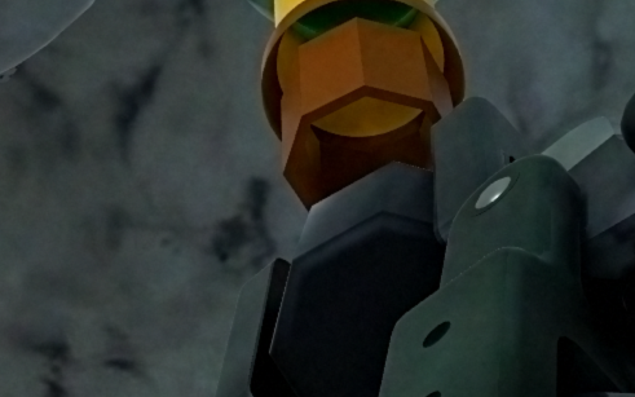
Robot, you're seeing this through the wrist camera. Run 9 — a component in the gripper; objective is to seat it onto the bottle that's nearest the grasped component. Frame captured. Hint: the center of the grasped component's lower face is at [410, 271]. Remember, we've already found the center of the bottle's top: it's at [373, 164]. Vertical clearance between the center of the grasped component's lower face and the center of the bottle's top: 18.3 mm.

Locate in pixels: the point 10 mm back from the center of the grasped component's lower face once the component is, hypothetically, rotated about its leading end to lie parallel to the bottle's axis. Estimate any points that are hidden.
[418, 325]
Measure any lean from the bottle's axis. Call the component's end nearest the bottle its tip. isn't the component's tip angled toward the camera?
no
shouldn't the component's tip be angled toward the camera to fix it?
yes
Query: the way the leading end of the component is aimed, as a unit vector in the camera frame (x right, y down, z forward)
[0.04, -0.30, 0.95]
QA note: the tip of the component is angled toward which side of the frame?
Right
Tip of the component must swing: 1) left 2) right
1
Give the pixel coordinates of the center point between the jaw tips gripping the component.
[418, 250]
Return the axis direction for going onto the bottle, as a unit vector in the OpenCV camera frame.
[-0.09, -0.55, 0.83]
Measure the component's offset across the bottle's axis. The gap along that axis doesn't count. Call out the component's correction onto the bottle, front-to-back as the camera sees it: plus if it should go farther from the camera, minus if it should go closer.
-3 mm
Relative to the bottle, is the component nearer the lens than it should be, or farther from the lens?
Farther
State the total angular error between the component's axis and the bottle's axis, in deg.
18
